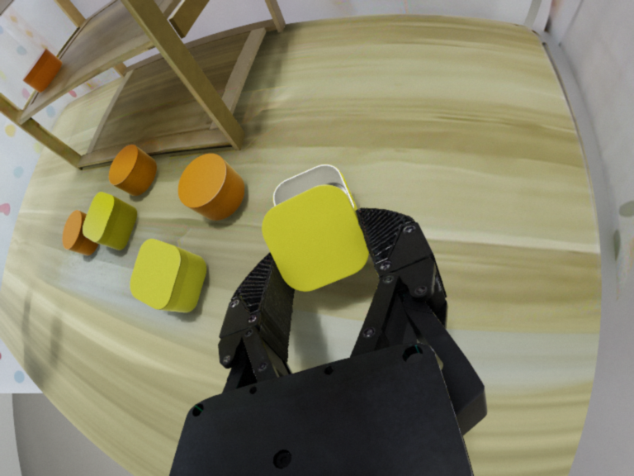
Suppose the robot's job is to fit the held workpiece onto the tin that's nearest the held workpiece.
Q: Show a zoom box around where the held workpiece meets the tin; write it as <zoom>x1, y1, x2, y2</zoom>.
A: <zoom>160, 90, 490, 420</zoom>
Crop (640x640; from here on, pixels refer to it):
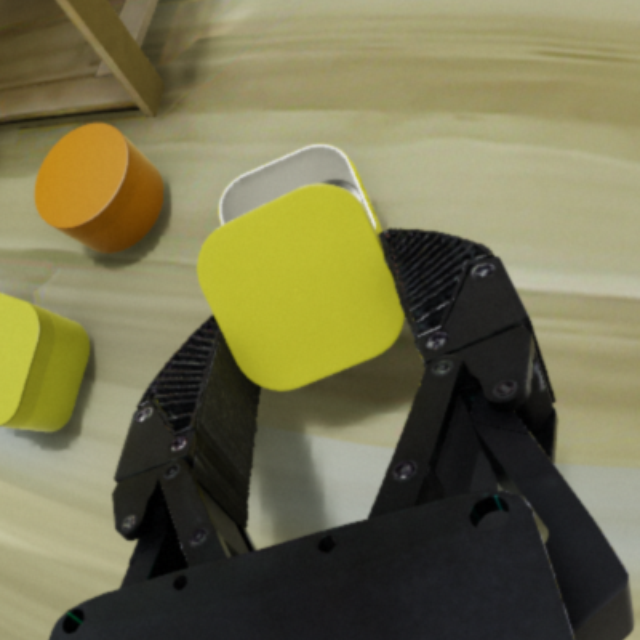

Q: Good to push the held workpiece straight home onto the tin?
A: Not yet. Swing the held workpiece's rear end 3.6° left and 24.8° up in the image, pivoting on its leading end. Shift the held workpiece 7.9 mm left and 30.2 mm up in the image. Then guide it straight on.

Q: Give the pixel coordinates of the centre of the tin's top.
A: (293, 218)

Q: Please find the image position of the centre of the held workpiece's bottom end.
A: (304, 285)

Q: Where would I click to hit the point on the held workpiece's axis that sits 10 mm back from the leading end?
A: (298, 290)

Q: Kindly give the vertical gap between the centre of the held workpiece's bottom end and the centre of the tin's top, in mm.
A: 15.1 mm

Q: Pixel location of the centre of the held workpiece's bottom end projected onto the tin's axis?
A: (281, 201)

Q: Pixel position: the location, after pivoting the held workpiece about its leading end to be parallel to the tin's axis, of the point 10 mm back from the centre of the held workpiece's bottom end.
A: (295, 276)

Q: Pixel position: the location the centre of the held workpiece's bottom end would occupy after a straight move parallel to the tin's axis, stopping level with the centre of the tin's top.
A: (315, 298)
